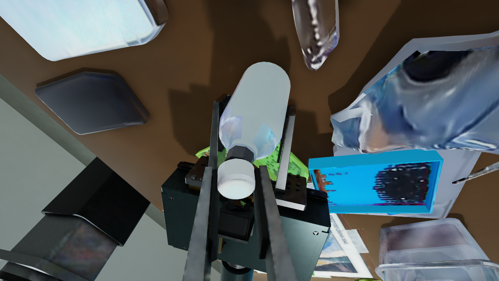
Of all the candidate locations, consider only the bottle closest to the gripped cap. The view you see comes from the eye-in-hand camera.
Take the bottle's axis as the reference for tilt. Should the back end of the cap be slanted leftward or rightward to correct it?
It should be slanted leftward.

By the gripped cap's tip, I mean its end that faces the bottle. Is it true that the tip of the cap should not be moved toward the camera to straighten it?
No
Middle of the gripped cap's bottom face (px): (236, 171)
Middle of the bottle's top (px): (237, 165)
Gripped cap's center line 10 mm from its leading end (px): (236, 185)
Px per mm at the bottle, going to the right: 1.7
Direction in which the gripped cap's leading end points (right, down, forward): [-0.08, -0.67, 0.74]
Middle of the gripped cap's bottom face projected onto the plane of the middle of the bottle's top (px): (237, 167)
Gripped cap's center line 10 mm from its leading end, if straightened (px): (231, 185)
